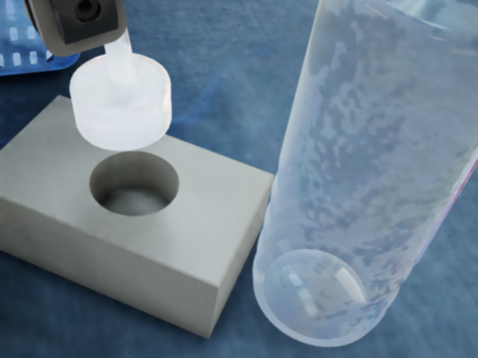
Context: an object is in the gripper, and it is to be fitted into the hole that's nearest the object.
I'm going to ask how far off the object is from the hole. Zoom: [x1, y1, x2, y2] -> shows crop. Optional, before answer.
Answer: [10, 30, 250, 270]
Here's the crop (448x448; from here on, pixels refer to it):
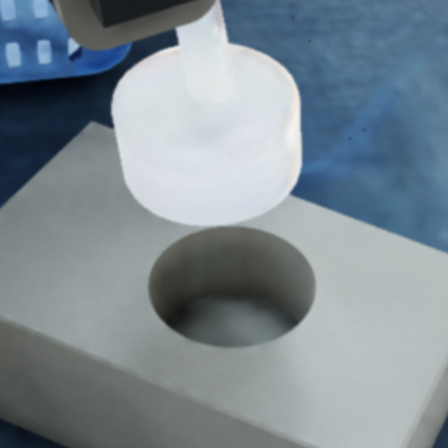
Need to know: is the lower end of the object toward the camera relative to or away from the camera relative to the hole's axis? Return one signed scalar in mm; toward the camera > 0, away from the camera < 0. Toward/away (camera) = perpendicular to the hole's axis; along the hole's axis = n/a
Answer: -1.2
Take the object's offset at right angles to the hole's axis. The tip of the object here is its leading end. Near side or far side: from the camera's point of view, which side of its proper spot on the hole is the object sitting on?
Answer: Far side
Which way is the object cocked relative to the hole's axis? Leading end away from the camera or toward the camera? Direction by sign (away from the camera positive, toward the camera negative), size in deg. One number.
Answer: 0
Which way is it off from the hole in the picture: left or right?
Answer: Left
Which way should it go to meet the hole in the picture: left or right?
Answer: Right
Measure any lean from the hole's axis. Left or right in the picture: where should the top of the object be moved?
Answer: Right
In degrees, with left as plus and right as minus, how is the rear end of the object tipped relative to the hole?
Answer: +5°
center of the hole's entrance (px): (233, 283)
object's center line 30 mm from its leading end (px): (197, 26)
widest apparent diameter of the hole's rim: 167 px
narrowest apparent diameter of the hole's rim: 121 px
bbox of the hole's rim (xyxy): [148, 226, 315, 347]
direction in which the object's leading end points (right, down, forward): [-0.05, 0.68, 0.73]
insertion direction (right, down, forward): [-0.13, 0.68, 0.72]
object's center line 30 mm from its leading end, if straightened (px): (213, 26)
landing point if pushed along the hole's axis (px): (215, 279)
